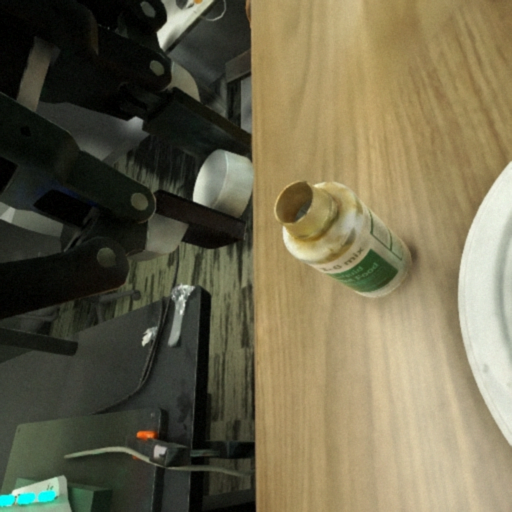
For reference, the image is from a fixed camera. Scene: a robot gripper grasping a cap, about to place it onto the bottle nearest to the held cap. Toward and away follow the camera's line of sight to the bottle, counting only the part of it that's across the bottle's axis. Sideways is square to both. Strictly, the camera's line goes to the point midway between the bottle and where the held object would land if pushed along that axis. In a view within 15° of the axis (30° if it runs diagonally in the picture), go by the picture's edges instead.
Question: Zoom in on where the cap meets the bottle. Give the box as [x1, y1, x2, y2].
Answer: [200, 120, 360, 280]
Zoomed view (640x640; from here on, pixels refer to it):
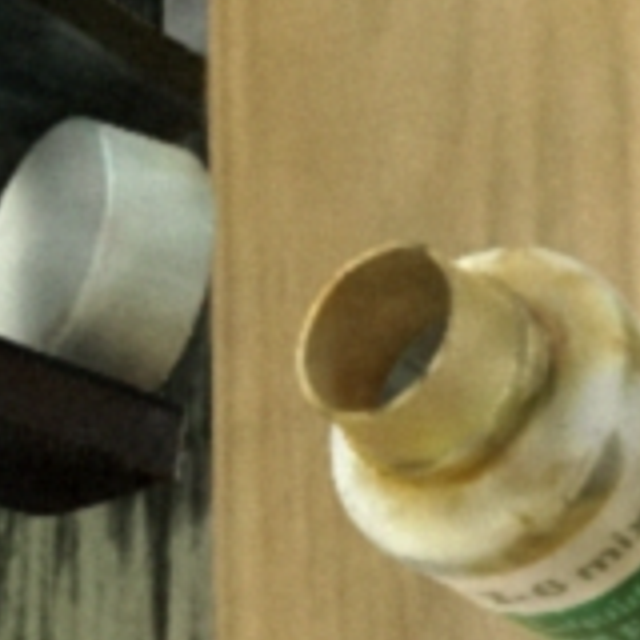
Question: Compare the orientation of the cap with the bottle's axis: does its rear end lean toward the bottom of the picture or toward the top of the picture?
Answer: Down
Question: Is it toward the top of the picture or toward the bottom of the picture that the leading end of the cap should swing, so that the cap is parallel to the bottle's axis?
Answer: Down
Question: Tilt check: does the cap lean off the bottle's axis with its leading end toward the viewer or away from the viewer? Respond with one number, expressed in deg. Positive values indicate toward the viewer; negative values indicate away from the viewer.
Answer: +9
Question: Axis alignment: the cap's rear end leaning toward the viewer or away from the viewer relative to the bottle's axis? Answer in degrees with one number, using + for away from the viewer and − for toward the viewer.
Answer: +9
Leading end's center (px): [138, 288]
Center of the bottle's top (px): [373, 329]
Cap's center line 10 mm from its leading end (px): [47, 256]
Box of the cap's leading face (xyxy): [69, 149, 218, 426]
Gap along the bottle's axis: 32 mm
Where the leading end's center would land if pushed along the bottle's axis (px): [332, 414]
